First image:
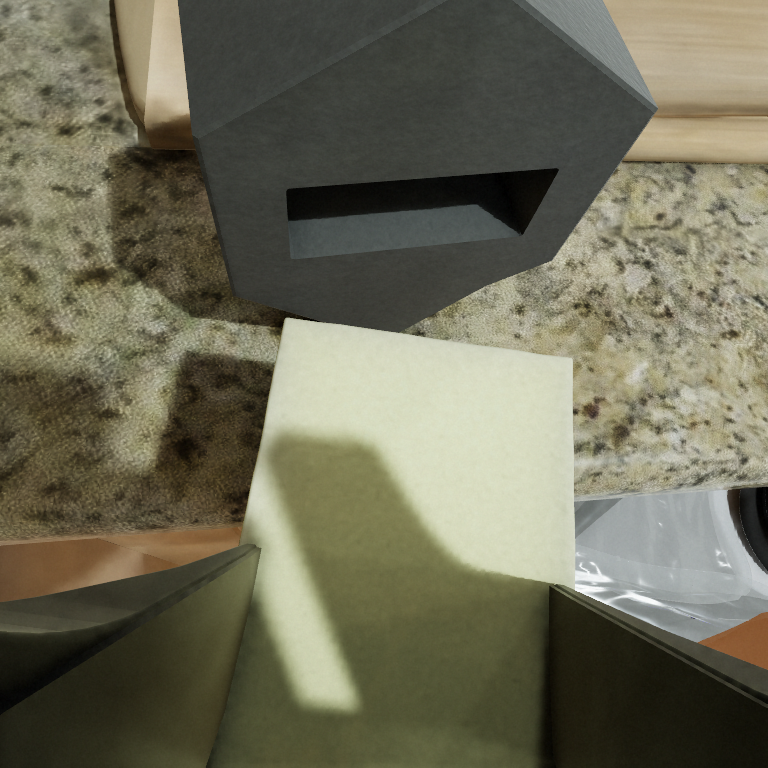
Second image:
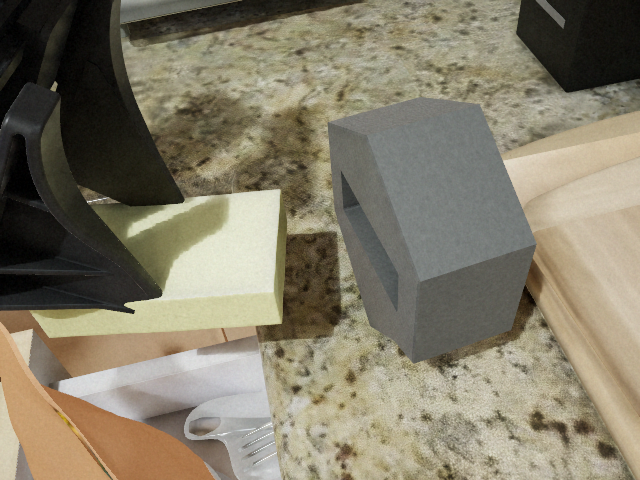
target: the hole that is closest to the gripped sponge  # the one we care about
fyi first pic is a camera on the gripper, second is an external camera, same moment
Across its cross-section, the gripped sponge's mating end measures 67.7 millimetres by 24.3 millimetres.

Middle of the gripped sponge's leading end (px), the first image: (423, 356)
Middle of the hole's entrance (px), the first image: (419, 215)
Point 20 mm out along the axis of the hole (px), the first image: (437, 277)
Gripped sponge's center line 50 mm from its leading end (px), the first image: (401, 566)
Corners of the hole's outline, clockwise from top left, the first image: (285, 188), (561, 167), (522, 236), (290, 259)
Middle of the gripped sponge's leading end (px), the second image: (281, 252)
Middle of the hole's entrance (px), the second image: (367, 238)
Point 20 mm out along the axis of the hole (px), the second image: (328, 250)
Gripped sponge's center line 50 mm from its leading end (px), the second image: (181, 260)
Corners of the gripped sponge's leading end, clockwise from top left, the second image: (281, 188), (288, 221), (282, 324), (274, 291)
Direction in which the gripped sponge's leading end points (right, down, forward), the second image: [0.99, -0.07, -0.08]
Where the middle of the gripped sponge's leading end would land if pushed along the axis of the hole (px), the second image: (361, 228)
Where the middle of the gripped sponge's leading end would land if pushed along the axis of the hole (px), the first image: (388, 222)

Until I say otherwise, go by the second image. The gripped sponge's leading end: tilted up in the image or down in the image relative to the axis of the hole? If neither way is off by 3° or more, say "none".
Down

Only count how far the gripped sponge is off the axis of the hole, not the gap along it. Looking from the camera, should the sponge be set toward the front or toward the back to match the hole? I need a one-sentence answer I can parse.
It should be set toward the front.

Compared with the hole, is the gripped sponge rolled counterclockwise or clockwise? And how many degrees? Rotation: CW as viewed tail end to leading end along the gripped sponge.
Counterclockwise, 3°

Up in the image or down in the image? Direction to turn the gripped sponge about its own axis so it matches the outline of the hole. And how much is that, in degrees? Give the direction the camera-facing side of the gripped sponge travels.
Down, 3°

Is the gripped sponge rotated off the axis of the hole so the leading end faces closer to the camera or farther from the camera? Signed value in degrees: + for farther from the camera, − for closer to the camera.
-14

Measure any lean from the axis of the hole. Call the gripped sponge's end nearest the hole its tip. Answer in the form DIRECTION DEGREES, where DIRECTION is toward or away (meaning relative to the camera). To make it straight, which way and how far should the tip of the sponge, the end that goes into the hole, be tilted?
away 14

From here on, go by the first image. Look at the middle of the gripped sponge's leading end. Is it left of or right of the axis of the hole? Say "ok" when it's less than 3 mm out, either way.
Left

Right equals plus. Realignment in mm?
8.7 mm
